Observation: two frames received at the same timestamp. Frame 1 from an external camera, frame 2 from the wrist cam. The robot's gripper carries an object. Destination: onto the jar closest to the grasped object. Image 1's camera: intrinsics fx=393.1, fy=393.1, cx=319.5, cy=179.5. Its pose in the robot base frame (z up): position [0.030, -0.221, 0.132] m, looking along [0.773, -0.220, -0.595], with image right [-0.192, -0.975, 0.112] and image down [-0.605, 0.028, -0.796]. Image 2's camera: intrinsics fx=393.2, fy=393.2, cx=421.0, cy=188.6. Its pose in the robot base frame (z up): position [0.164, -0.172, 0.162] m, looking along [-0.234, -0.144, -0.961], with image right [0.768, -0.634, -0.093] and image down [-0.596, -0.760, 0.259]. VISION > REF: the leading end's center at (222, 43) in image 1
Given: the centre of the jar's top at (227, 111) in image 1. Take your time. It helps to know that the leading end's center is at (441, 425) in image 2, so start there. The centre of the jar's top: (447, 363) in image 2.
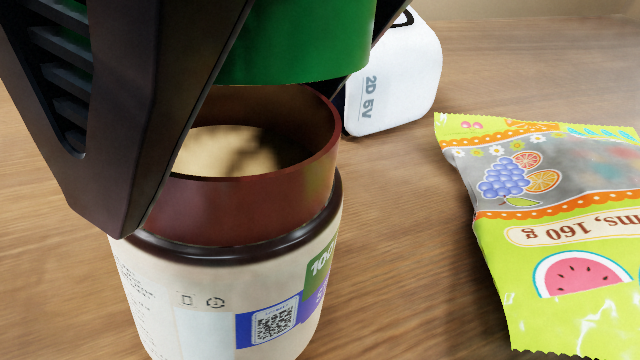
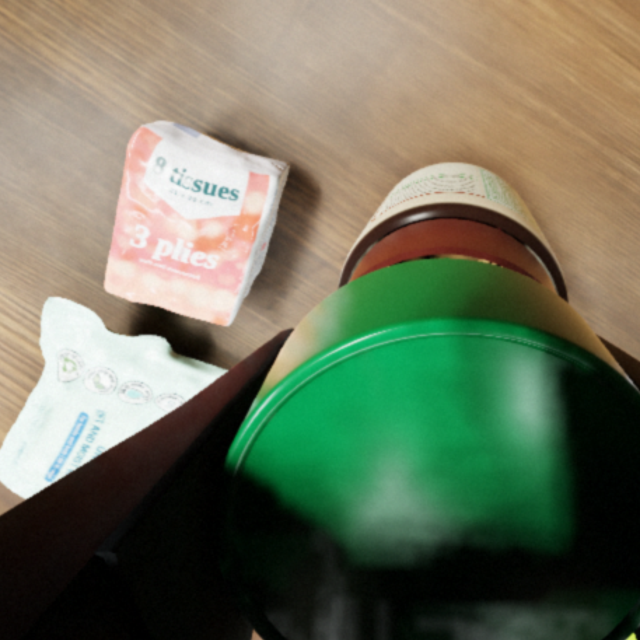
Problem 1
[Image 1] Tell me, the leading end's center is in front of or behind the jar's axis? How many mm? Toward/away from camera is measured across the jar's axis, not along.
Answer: 0.3 mm in front

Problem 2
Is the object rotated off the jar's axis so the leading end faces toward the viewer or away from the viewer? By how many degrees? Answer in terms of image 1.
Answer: 8 degrees toward
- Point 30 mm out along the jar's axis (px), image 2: (442, 491)
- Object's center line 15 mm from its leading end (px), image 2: (448, 500)
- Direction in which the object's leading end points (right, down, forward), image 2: [-0.02, -0.18, 0.98]
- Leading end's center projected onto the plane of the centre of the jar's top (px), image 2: (444, 362)
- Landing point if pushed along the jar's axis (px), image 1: (225, 112)
